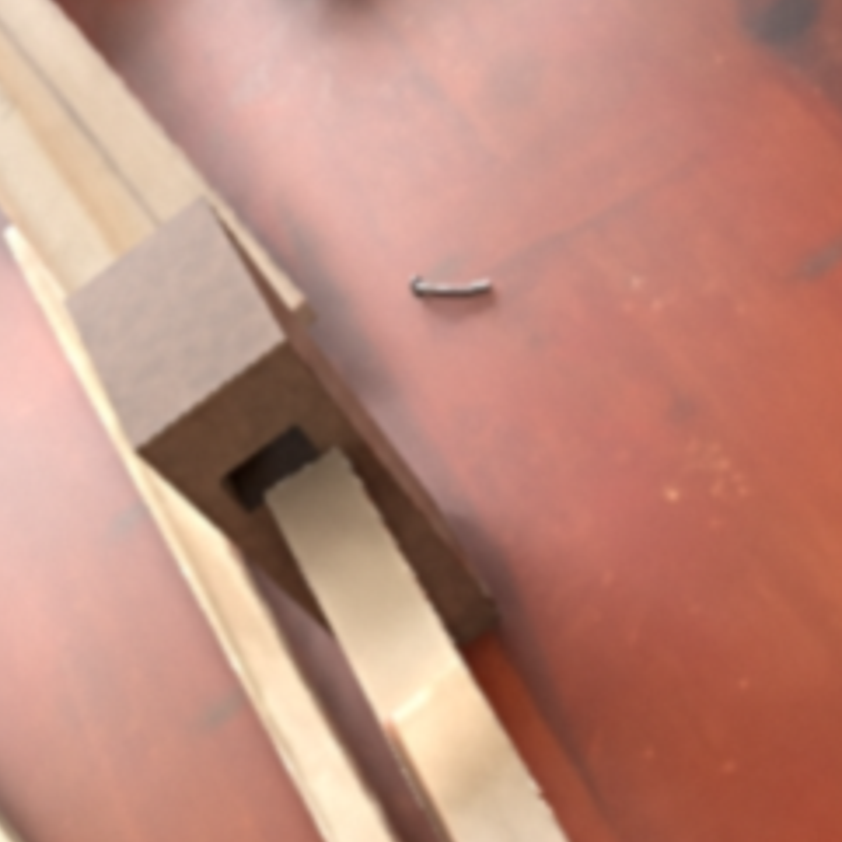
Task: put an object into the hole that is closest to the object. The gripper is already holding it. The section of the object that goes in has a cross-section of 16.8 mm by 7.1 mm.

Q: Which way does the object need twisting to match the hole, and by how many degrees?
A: Counterclockwise, 6°
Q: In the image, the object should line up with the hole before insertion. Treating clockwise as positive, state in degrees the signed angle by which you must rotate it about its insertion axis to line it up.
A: -6°
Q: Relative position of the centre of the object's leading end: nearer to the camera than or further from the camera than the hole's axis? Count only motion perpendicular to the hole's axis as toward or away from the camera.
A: further
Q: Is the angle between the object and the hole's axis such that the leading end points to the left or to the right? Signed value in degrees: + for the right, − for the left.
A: 0
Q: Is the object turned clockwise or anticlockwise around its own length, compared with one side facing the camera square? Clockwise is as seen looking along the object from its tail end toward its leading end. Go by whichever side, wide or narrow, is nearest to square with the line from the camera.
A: anticlockwise
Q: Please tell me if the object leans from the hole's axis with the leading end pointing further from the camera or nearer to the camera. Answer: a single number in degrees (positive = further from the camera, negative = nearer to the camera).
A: -1
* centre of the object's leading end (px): (308, 481)
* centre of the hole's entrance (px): (271, 470)
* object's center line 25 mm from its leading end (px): (358, 573)
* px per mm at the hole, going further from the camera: 5.4
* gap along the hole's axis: 0.8 mm
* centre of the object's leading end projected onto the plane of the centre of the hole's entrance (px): (307, 478)
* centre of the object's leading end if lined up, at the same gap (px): (272, 473)
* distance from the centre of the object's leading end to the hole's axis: 6.5 mm
